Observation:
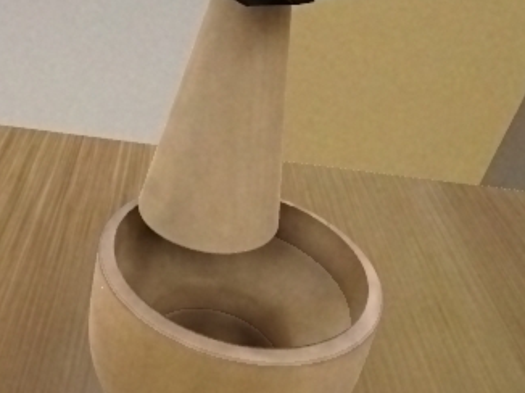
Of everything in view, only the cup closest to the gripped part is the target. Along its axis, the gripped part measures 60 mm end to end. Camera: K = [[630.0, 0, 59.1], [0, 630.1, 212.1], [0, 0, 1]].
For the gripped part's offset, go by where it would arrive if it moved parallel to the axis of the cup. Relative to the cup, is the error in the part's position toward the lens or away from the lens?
Away from the lens
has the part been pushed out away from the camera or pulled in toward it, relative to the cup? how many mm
pushed out away from the camera, 7.5 mm
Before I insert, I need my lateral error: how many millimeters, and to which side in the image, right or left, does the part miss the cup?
6.8 mm, left
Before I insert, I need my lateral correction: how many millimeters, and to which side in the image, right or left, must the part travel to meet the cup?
6.8 mm, right
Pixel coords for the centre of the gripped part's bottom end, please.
(206, 211)
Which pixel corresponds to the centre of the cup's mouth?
(236, 257)
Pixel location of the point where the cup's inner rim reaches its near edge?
(219, 342)
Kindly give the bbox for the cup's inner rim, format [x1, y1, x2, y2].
[113, 189, 368, 349]
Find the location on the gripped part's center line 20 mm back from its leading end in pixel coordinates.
(227, 111)
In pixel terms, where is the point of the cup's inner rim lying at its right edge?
(368, 288)
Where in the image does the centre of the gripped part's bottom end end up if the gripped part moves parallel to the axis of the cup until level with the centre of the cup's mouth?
(204, 224)
